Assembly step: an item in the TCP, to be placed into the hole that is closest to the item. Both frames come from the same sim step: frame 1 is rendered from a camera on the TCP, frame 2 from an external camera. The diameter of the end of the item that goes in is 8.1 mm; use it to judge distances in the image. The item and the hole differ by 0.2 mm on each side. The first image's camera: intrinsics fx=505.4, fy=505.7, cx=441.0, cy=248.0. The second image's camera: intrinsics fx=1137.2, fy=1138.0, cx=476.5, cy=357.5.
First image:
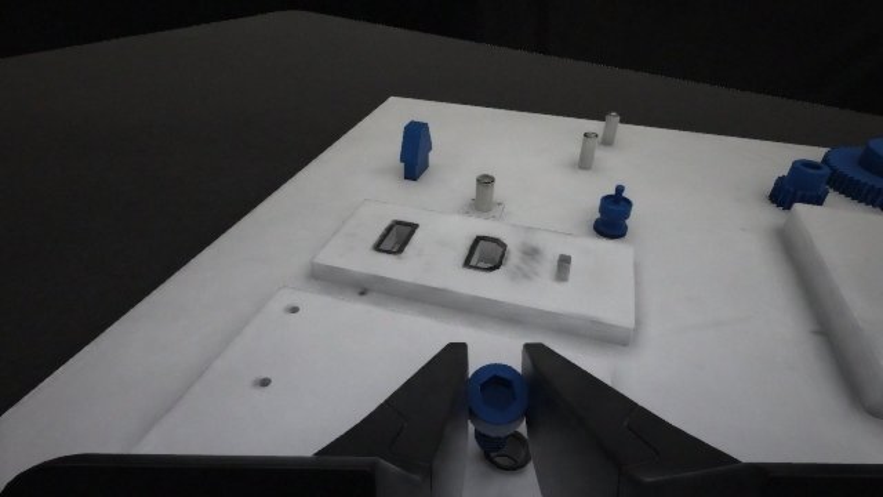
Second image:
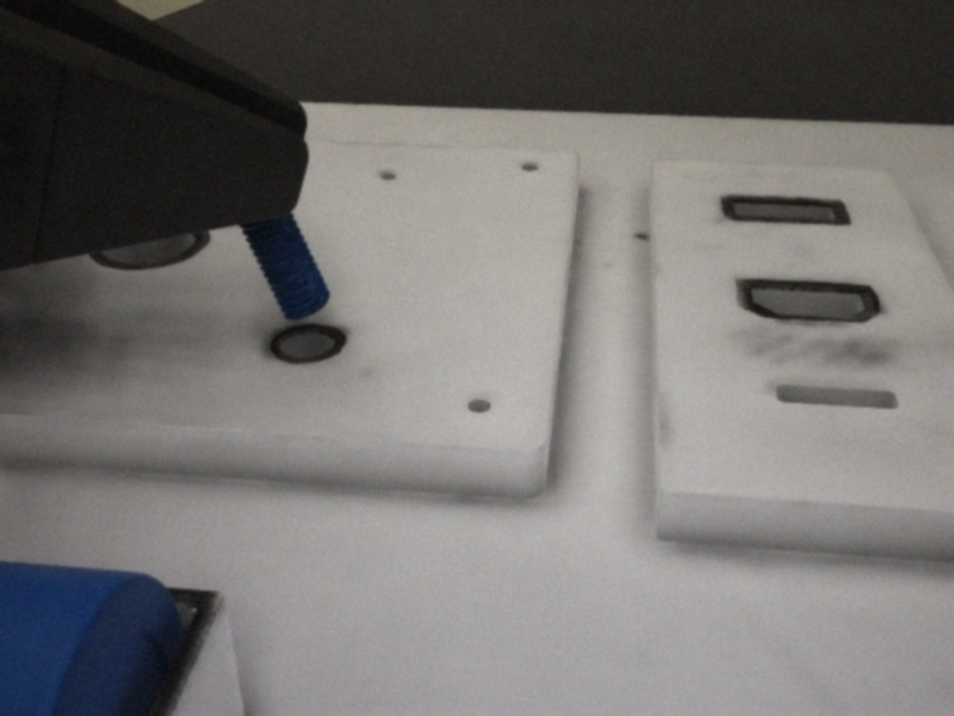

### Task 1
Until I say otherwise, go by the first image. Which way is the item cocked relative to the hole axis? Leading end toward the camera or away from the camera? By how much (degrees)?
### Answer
Away, 19°
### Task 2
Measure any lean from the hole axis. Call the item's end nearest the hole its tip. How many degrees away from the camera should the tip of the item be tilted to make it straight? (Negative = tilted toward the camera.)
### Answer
-19°
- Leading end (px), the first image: (491, 435)
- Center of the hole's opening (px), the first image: (506, 448)
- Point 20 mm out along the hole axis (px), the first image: (514, 395)
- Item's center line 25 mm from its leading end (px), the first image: (496, 398)
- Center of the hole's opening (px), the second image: (307, 342)
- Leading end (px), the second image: (307, 305)
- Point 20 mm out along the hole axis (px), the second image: (295, 227)
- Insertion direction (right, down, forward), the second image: [0.01, 0.85, 0.53]
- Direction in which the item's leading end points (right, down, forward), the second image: [0.33, 0.80, 0.50]
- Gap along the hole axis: 4 mm
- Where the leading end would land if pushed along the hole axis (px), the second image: (310, 329)
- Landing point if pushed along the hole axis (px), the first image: (489, 446)
